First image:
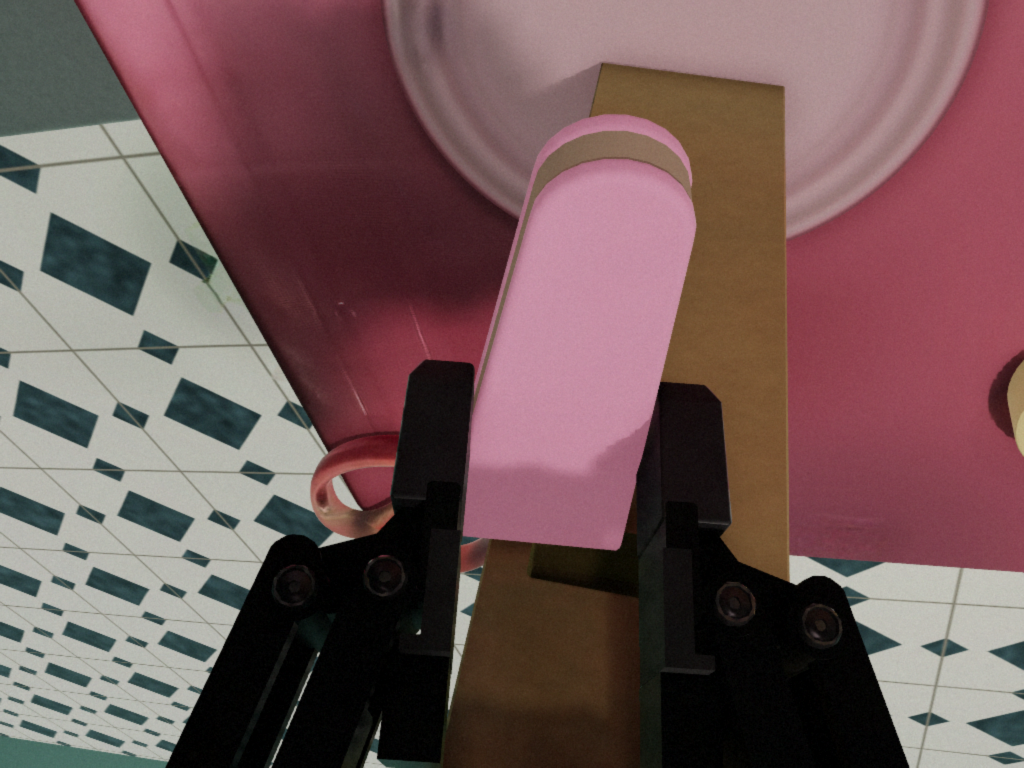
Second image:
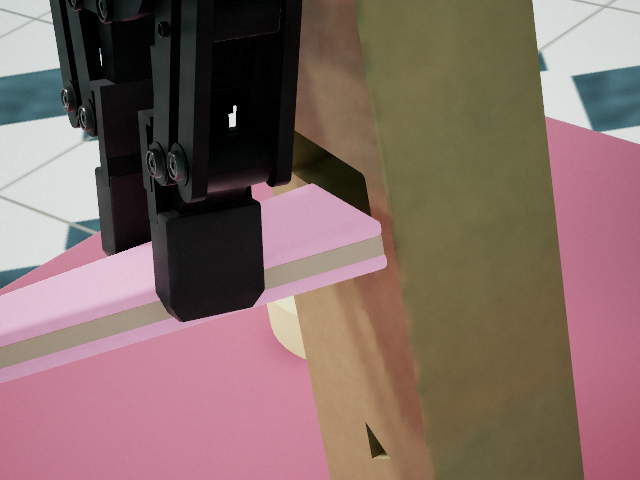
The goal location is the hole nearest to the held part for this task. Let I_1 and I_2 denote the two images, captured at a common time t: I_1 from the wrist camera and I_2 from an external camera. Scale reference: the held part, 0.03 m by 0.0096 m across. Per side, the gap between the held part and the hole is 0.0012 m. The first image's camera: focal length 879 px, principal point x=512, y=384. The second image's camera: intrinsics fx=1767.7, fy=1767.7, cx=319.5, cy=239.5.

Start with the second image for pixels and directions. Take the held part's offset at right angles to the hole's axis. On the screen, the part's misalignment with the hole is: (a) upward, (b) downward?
(b) downward
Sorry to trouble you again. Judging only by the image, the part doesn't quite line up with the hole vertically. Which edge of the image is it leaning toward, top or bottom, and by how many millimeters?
Bottom, 11 mm
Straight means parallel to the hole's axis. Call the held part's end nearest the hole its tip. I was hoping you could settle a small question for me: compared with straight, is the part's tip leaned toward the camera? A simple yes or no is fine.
Yes
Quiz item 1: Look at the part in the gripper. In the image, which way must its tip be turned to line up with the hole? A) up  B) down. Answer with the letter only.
A
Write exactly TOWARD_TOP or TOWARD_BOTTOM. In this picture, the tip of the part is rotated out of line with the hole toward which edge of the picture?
TOWARD_BOTTOM
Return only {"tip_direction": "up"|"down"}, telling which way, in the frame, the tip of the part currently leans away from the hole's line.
{"tip_direction": "down"}
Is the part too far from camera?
No
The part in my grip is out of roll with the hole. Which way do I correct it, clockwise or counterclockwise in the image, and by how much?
Clockwise, by 8°.
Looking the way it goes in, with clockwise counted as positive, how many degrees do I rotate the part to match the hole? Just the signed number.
+8
